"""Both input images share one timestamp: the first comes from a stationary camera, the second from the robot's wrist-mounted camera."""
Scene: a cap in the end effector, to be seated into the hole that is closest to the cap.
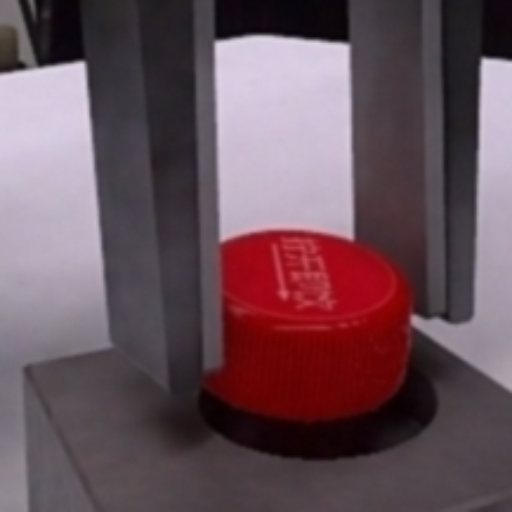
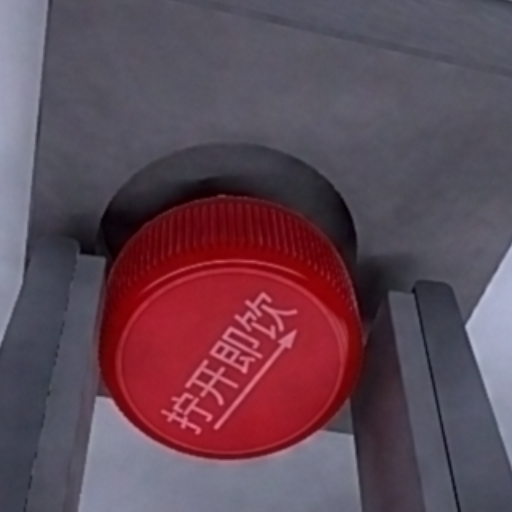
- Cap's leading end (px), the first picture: [295, 356]
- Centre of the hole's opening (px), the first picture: [317, 395]
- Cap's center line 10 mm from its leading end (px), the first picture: [300, 289]
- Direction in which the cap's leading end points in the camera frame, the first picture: [-0.07, 0.97, 0.22]
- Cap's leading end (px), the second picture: [227, 308]
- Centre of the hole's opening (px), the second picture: [226, 260]
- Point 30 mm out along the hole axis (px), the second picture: [231, 447]
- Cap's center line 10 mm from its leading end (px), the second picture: [230, 355]
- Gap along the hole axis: 3.9 mm
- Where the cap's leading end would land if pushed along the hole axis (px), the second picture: [227, 288]
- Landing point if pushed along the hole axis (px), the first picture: [295, 383]

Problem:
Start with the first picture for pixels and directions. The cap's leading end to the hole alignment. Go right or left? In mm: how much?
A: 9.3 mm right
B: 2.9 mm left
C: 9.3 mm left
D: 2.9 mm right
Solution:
D

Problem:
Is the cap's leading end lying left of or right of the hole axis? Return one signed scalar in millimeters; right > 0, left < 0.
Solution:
-2.9

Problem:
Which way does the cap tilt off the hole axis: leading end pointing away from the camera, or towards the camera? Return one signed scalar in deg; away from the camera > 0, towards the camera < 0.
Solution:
7

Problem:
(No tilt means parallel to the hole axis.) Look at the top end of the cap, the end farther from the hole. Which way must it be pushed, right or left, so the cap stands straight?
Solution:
Left

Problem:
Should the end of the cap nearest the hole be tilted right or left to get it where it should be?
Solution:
right

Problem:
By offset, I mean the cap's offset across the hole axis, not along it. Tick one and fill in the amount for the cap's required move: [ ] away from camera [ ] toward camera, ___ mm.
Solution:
Toward camera, 3.3 mm

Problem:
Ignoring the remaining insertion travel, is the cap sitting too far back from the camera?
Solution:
Yes.
